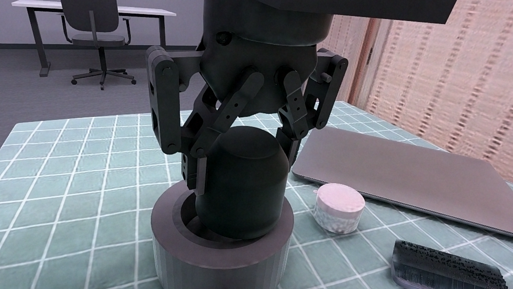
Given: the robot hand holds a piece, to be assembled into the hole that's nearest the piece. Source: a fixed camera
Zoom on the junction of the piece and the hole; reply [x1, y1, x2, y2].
[140, 99, 330, 289]
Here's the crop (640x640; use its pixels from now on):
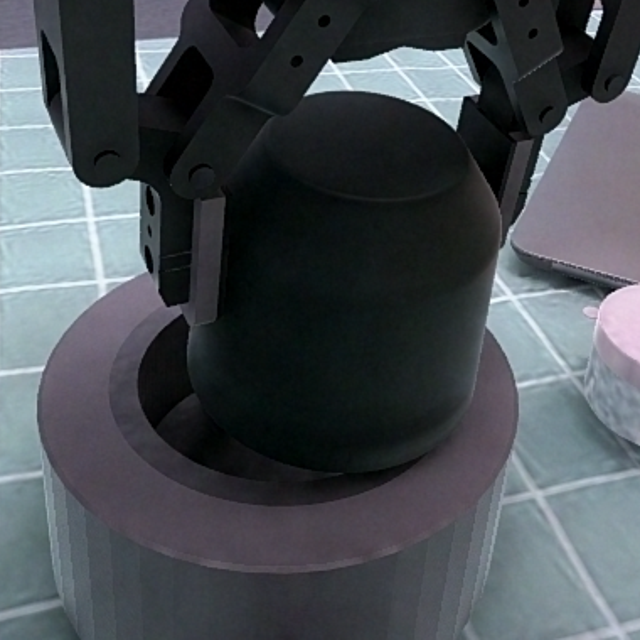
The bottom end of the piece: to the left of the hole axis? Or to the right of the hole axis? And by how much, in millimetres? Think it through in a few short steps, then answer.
Leading end at [333, 353], hole at [285, 371]
Gap along the axis ≈ 7.1 mm
Pushed straight in, it lands at [332, 374]
Its miss has a component of 46.4 px to the right
Scale that way ≈ 3.75 px/mm
Offset = 46.4 / 3.75 = 12.4 mm
=> right, 12.4 mm
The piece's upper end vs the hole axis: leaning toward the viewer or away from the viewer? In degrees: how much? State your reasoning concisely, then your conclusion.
Leading end at [333, 353]
50 mm back along its center line: [357, 200]
If it were straight, that would be at [346, 188]
The difference has a component of 10.0 px toward the viewer
At about 2.1 px/mm, that's 10.0 / 2.1 = 4.8 mm
Its upper end leans asin(4.8 / 50) = 6° that way, so its leading end points away from the viewer
=> toward, 6°
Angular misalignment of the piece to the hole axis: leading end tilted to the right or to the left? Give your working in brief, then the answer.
Leading end at [333, 353]
50 mm back along its center line: [357, 200]
If it were straight, that would be at [346, 188]
The difference has a component of 11.2 px to the right
At about 4.2 px/mm, that's 11.2 / 4.2 = 2.7 mm
Its upper end leans asin(2.7 / 50) = 3° that way, so its leading end points to the left
=> left
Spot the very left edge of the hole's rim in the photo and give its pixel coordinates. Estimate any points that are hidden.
[140, 364]
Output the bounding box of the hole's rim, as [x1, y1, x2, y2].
[137, 286, 428, 482]
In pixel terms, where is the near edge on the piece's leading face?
[328, 472]
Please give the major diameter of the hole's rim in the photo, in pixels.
291 px
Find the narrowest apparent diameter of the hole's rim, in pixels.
195 px
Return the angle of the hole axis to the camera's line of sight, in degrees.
50°
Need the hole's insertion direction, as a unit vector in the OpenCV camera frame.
[-0.09, 0.89, 0.45]
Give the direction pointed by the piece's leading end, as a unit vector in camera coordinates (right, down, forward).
[-0.15, 0.83, 0.53]
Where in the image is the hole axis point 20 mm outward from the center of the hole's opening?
[288, 310]
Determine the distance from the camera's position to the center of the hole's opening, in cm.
25.9 cm
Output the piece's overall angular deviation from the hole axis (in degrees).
6°
